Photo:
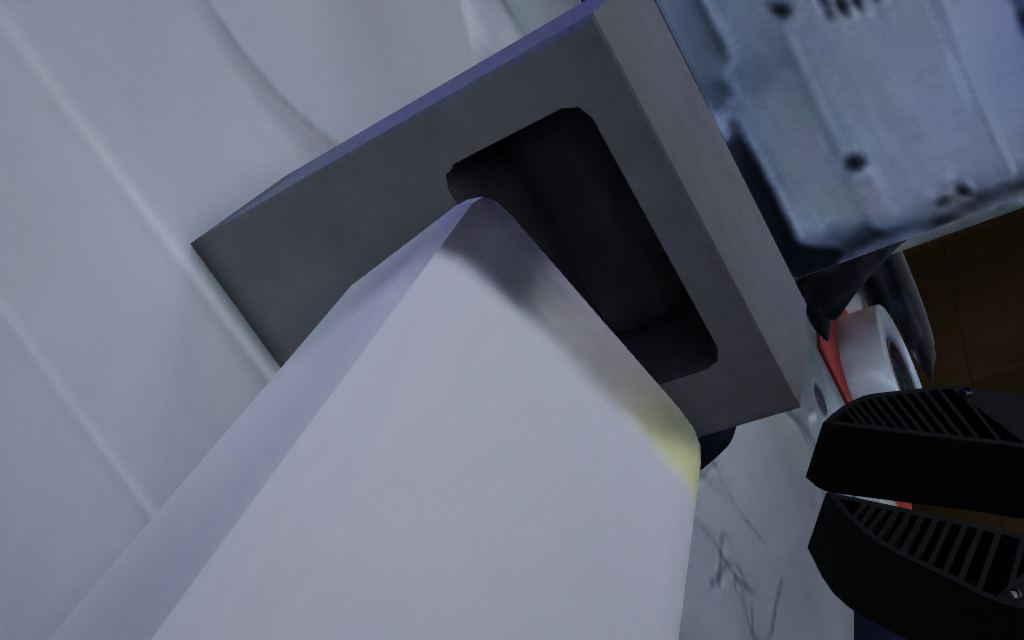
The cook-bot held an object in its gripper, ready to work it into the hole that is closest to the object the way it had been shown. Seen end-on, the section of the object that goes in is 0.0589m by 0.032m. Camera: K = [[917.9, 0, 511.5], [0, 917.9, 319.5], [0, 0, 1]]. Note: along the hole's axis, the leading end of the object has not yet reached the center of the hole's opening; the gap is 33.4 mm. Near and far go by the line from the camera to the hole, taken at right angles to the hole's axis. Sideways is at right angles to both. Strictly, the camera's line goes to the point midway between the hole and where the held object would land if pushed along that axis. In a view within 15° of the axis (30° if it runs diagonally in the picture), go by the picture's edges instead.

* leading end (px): [535, 354]
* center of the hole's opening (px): [582, 268]
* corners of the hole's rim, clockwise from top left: [437, 172], [580, 97], [726, 362], [583, 410]
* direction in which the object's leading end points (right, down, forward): [0.25, -0.50, 0.83]
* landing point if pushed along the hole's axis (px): [580, 268]
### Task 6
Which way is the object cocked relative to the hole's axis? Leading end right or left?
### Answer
left
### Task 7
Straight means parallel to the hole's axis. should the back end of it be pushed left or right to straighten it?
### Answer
left
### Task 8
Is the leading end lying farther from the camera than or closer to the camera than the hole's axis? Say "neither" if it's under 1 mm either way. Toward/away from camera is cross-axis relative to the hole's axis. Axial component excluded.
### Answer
neither
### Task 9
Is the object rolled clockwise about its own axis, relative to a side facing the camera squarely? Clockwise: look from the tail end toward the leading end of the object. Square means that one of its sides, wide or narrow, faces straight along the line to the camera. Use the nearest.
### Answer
yes
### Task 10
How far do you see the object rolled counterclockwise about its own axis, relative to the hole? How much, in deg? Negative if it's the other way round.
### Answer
10
